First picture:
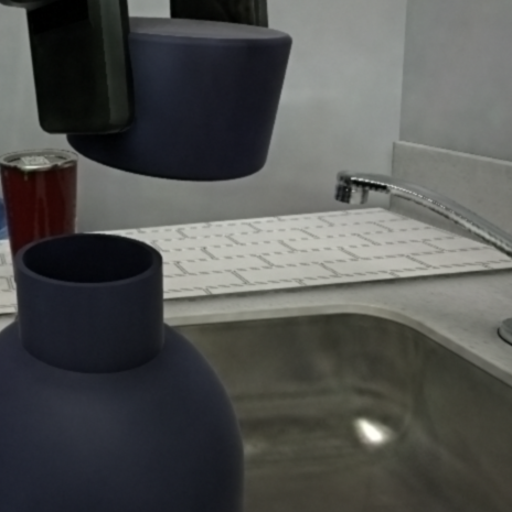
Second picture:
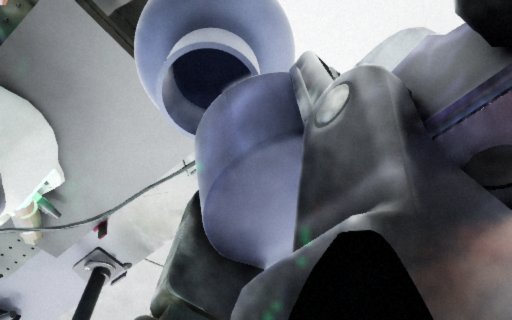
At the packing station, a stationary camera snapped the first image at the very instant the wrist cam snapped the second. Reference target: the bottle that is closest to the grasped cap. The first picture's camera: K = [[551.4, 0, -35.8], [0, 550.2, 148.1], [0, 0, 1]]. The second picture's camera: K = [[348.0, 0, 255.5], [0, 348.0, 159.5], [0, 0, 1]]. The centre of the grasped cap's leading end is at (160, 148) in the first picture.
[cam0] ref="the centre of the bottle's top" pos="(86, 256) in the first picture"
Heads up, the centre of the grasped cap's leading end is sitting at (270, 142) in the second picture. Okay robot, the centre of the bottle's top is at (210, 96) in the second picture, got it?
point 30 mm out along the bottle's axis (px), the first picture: (81, 140)
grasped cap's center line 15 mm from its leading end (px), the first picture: (170, 83)
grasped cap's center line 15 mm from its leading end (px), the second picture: (285, 176)
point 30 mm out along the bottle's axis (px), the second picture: (203, 138)
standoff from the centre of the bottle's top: 28.5 mm
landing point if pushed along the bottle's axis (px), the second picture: (263, 102)
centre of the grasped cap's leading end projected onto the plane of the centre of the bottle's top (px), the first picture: (162, 266)
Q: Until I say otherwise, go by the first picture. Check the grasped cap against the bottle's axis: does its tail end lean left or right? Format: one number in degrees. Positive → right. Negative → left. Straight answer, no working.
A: 8
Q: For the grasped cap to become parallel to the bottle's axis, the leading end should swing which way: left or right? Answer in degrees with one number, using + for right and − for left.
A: 8
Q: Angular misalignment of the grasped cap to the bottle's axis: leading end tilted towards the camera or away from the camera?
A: away
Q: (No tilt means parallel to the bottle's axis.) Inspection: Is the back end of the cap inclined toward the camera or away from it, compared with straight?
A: The back end is inclined 7° toward the camera.
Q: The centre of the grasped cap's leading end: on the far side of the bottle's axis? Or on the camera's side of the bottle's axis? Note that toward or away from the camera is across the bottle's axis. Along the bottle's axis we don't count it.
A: camera's side
